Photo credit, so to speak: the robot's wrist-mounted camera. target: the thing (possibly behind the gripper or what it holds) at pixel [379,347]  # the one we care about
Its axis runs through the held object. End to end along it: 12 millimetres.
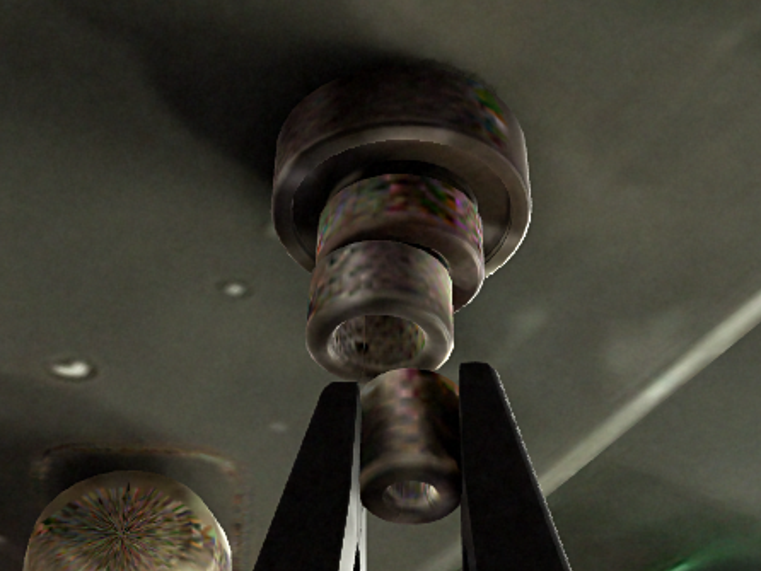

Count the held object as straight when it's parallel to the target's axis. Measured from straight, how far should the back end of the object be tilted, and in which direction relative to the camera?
3°, away from the camera
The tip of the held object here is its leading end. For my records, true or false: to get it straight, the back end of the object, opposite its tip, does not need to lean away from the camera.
False
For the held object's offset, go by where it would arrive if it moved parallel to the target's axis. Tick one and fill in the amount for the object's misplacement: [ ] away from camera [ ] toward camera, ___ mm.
Away from camera, 2.3 mm
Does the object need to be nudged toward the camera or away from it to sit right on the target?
Toward it
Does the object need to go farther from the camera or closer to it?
Closer to the camera, by 2.3 mm.
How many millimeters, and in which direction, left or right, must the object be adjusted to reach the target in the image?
3.4 mm, left
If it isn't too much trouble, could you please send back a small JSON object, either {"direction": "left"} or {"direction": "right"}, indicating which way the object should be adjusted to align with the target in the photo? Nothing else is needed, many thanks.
{"direction": "left"}
